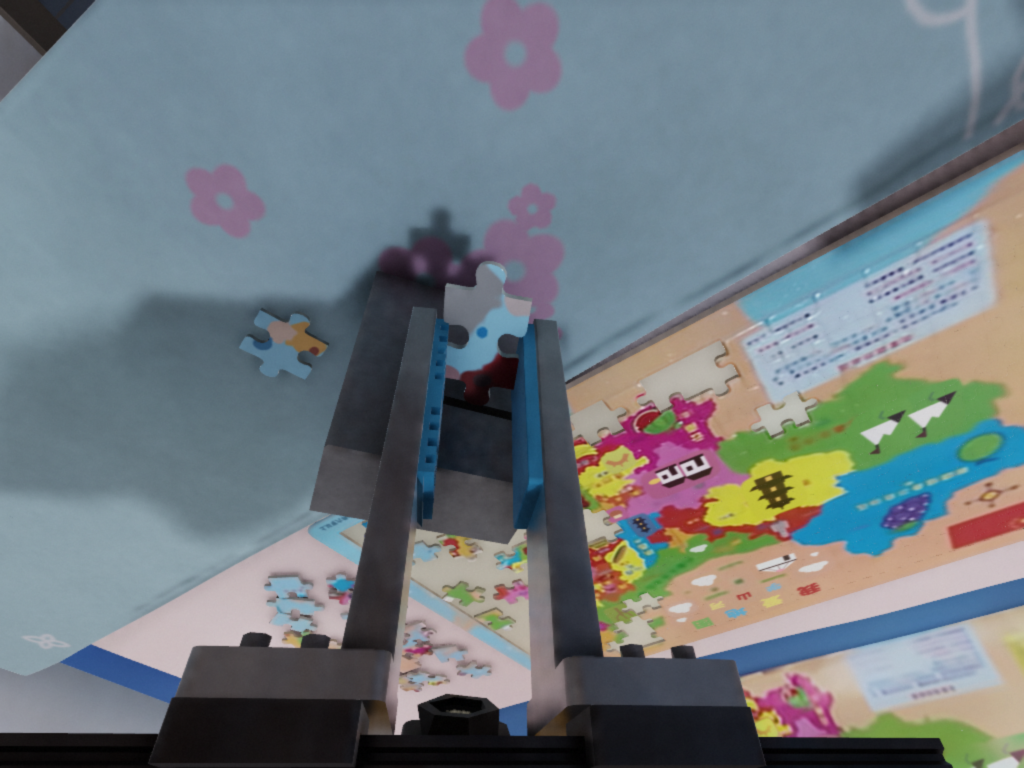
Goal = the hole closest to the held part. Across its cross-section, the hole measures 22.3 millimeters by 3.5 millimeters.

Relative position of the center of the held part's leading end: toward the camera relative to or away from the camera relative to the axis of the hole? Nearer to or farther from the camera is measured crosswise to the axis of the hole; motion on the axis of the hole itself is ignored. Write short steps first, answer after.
Leading end at [475, 403], hole at [478, 408]
Gap along the axis ≈ 3.1 mm
Pushed straight in, it lands at [472, 411]
Its miss has a component of 5.2 px toward the camera
Scale that way ≈ 2.27 px/mm
Offset = 5.2 / 2.27 = 2.3 mm
Answer: toward

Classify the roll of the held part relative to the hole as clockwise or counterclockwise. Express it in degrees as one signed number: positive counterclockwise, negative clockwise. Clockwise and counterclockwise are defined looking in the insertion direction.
-11

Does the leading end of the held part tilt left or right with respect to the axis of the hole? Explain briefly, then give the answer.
Leading end at [475, 403]
30 mm back along its center line: [487, 308]
If it were straight, that would be at [515, 316]
The difference has a component of 29.2 px left
At about 4.12 px/mm, that's 29.2 / 4.12 = 7.1 mm
Its back end leans asin(7.1 / 30) = 14° that way, so its leading end points right
Answer: right

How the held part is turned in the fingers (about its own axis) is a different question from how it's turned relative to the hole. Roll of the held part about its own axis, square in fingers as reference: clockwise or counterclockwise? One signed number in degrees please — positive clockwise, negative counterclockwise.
9

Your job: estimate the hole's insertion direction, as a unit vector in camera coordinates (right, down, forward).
[-0.36, 0.73, 0.58]

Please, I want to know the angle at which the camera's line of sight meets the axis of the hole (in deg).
51°

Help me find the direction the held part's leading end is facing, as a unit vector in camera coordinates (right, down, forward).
[-0.13, 0.79, 0.60]
